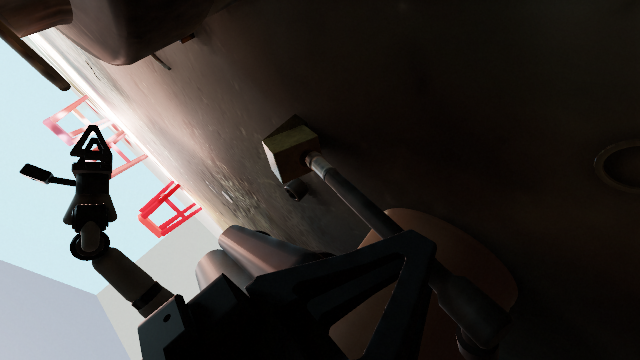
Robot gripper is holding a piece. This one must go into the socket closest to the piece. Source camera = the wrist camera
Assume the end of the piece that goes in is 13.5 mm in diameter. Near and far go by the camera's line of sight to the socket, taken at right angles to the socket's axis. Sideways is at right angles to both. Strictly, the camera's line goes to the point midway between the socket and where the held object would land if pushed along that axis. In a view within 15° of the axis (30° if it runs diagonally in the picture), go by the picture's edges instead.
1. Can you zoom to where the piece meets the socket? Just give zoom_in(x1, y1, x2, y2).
zoom_in(270, 110, 370, 210)
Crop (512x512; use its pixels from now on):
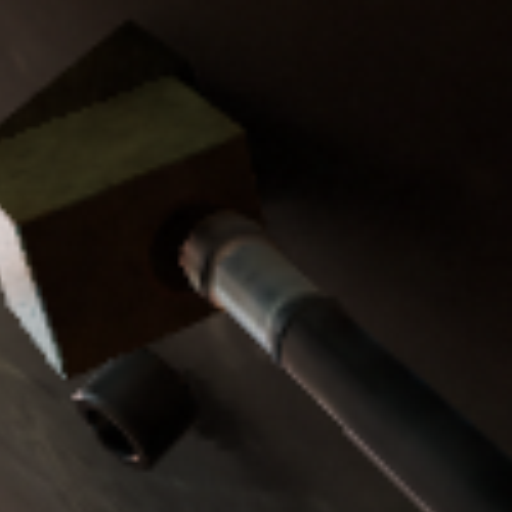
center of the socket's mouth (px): (195, 248)
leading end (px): (217, 248)
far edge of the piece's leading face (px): (242, 271)
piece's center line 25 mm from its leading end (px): (293, 319)
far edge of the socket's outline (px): (224, 275)
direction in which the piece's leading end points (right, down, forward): [-0.45, -0.46, 0.77]
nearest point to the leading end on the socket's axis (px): (213, 265)
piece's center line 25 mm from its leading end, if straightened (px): (294, 319)
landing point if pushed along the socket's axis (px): (199, 230)
